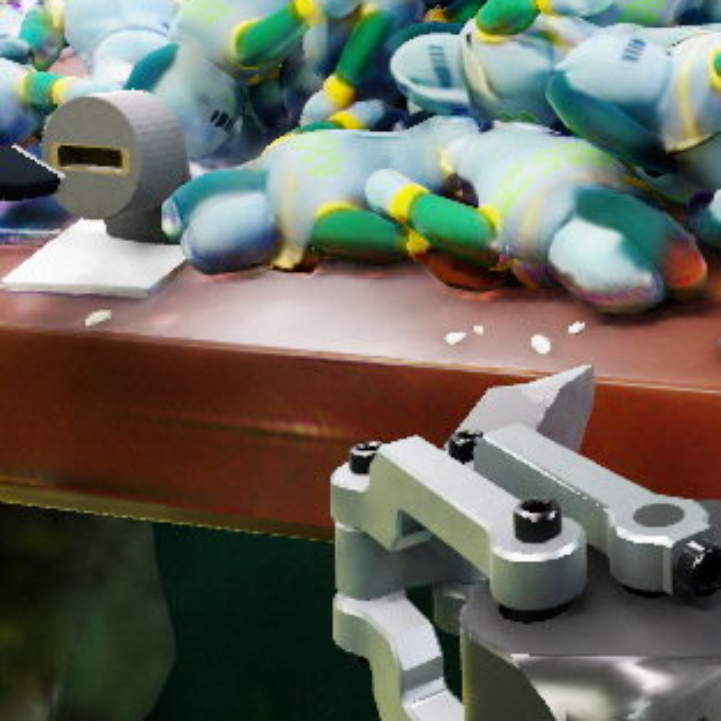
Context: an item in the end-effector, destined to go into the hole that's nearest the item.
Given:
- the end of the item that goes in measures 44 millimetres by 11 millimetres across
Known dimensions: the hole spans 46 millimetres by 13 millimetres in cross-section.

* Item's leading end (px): [39, 167]
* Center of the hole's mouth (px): [89, 158]
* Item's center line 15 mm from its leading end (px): [12, 172]
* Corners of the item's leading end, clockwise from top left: [14, 144], [67, 176], [63, 191], [11, 158]
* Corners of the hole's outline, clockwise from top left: [57, 144], [121, 149], [122, 172], [58, 167]
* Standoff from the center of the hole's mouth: 32 mm
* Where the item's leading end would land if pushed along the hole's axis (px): [89, 158]

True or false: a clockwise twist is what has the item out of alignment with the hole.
True

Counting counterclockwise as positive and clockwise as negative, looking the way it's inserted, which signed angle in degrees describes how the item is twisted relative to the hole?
-21°

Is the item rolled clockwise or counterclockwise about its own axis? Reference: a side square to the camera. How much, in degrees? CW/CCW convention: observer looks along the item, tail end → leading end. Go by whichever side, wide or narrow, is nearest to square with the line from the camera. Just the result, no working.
Clockwise, 32 degrees

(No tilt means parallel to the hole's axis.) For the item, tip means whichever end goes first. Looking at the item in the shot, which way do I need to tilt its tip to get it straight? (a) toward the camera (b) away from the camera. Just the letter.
b

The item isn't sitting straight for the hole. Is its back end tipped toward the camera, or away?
Away
